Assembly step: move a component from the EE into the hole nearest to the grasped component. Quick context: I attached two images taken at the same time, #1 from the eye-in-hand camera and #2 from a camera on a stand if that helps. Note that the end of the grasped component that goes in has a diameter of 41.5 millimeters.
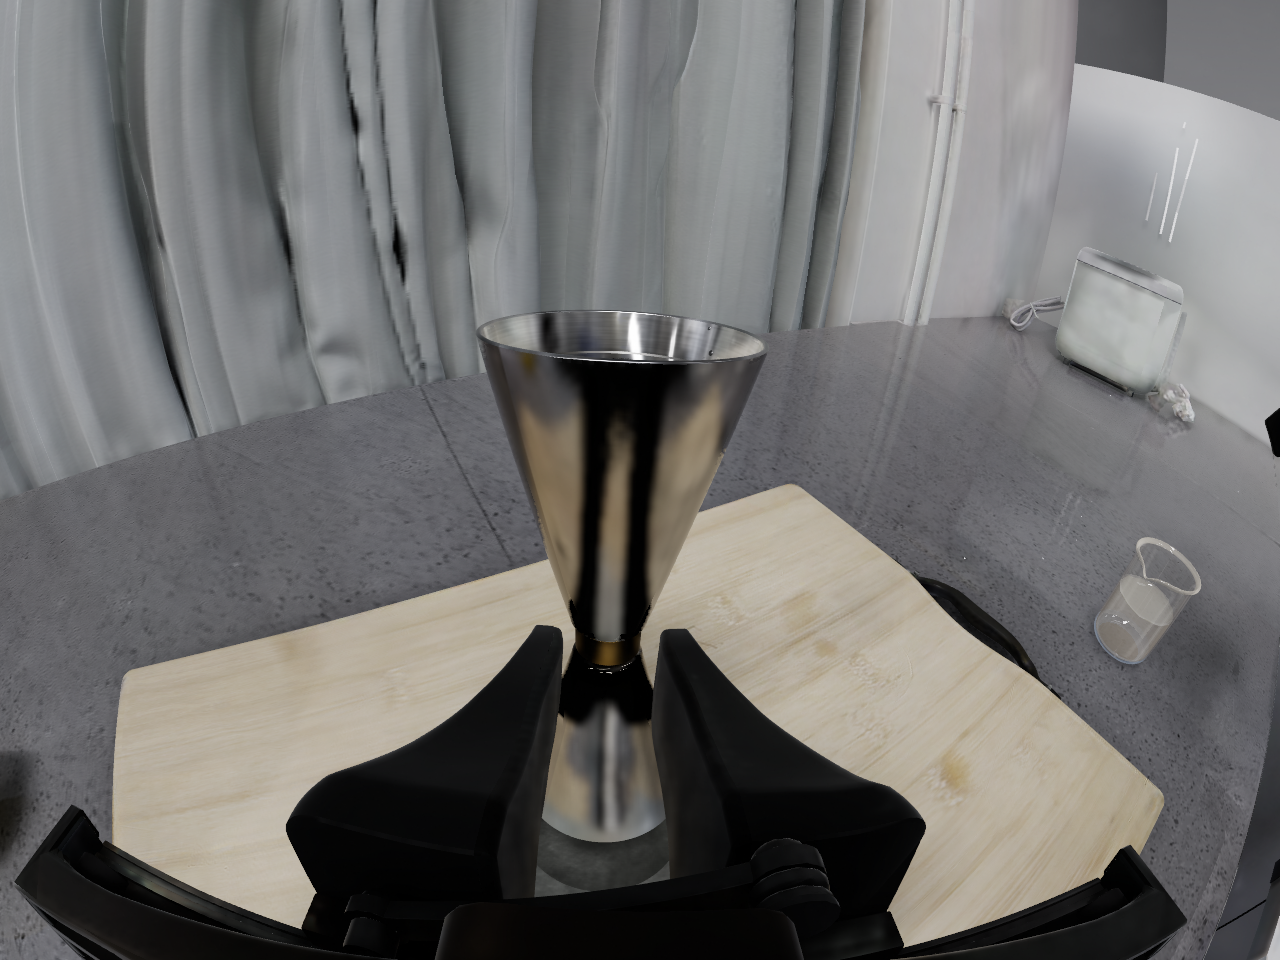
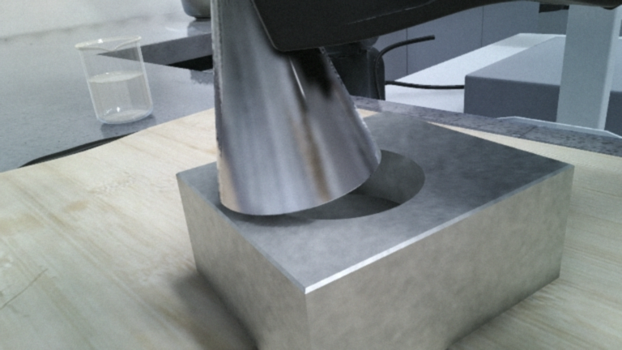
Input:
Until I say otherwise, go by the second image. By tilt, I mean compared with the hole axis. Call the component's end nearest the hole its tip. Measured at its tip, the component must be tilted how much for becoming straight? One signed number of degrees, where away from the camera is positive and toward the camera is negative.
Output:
-1.6°

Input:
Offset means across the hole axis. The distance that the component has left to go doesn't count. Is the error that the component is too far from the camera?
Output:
No

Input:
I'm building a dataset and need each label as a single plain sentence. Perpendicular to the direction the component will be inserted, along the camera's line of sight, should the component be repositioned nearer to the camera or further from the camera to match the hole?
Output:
It should be repositioned further from the camera.

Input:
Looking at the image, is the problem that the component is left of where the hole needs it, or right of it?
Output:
It's left of it.

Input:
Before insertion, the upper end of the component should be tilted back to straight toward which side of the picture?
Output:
Right
